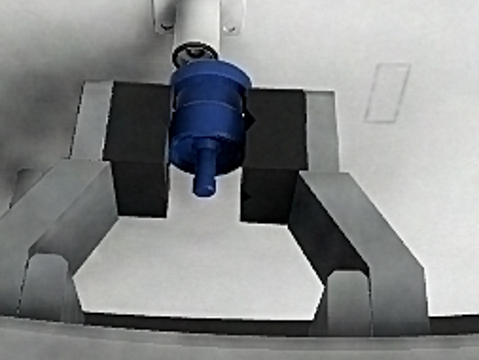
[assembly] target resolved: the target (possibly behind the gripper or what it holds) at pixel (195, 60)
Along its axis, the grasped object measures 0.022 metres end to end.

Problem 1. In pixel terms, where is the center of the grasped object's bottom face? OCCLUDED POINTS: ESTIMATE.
[210, 84]
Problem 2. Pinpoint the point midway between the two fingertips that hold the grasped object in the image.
[209, 100]
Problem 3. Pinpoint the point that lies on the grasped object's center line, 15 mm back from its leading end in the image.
[206, 155]
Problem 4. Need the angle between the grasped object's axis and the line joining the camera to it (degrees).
51
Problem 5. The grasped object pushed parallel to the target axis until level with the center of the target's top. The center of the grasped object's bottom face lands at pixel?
[211, 60]
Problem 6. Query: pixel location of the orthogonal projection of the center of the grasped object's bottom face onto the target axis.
[193, 84]
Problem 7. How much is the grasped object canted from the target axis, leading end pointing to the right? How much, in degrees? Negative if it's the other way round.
1
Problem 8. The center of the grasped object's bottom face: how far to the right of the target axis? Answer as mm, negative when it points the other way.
2.9
